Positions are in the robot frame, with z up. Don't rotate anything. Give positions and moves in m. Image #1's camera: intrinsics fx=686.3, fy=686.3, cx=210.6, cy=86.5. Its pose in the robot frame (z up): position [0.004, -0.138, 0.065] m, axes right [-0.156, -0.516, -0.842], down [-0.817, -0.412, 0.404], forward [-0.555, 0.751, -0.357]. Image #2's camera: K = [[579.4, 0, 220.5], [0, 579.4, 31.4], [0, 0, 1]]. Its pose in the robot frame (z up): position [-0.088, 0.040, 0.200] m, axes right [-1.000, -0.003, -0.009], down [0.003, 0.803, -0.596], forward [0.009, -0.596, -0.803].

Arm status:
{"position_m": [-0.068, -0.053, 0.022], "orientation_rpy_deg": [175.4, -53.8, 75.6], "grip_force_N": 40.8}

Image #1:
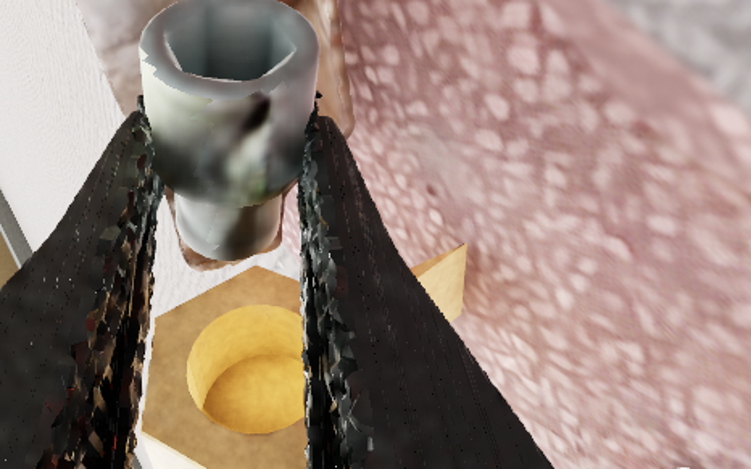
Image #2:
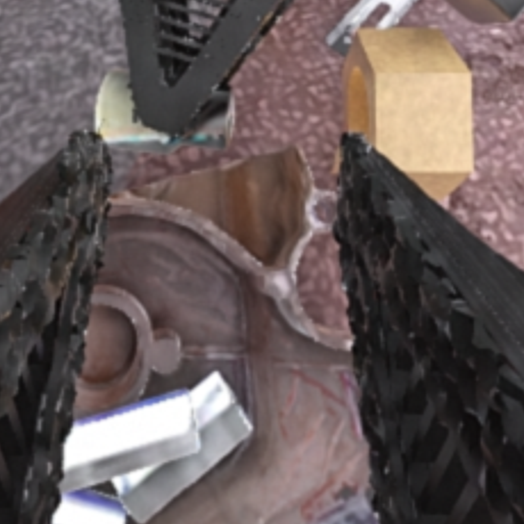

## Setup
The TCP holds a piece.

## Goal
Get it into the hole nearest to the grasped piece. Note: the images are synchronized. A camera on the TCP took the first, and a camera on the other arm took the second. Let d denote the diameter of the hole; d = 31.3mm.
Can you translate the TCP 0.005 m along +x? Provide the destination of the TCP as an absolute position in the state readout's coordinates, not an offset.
[-0.063, -0.053, 0.022]
